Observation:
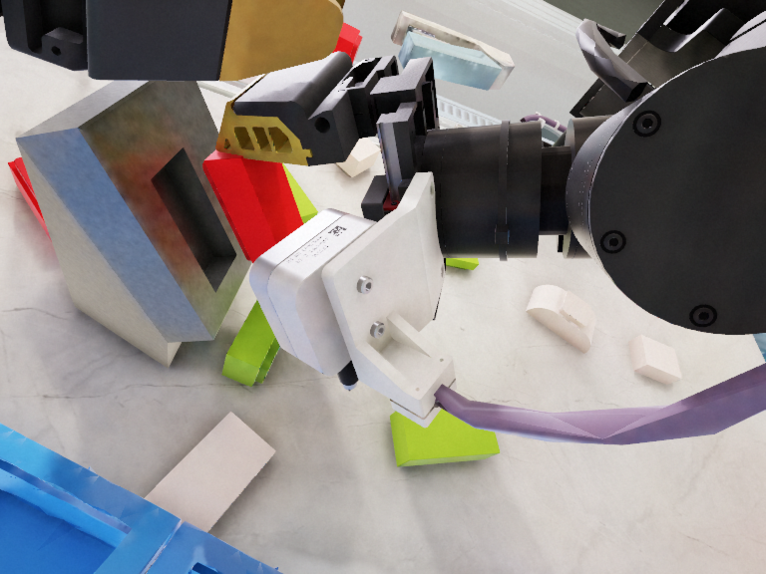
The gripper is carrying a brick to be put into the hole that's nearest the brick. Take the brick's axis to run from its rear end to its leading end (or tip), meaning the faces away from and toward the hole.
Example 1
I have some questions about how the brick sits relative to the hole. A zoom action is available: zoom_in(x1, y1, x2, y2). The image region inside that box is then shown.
zoom_in(110, 70, 400, 360)
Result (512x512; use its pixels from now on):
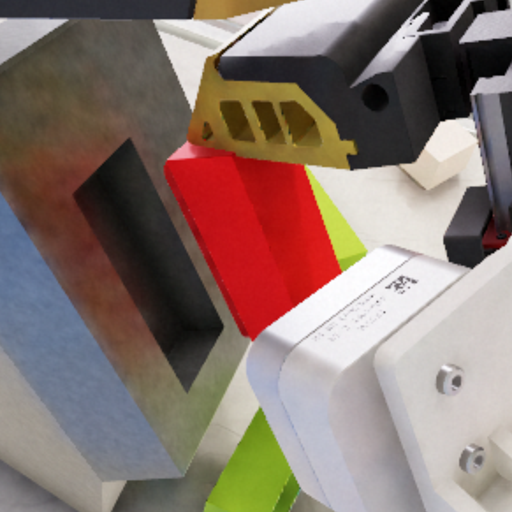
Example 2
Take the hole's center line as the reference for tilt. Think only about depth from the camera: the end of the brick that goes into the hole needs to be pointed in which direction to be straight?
Toward the camera
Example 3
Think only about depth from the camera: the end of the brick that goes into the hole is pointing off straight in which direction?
Away from the camera
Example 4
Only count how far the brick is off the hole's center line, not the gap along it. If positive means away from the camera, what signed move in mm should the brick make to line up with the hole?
-18.3 mm
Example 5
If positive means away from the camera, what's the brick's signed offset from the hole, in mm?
+18.3 mm
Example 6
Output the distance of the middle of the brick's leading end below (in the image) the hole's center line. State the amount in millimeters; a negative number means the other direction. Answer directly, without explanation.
-7.3
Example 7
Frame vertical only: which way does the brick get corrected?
Toward the bottom
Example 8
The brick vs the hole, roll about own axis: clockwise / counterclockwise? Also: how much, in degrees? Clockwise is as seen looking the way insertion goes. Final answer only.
0.1° counterclockwise
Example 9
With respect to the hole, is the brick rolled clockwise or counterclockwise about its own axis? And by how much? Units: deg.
0.1° counterclockwise
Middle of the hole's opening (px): [159, 270]
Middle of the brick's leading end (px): [226, 236]
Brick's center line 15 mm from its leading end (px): [270, 234]
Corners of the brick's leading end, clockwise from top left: [159, 166], [207, 122], [278, 291], [243, 341]
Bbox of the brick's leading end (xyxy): [159, 122, 278, 341]
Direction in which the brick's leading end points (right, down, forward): [-0.96, -0.01, 0.28]
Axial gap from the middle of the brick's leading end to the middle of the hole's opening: 12.0 mm
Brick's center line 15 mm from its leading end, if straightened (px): [273, 230]
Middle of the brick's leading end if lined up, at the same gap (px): [198, 266]
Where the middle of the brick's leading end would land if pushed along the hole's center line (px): [189, 241]
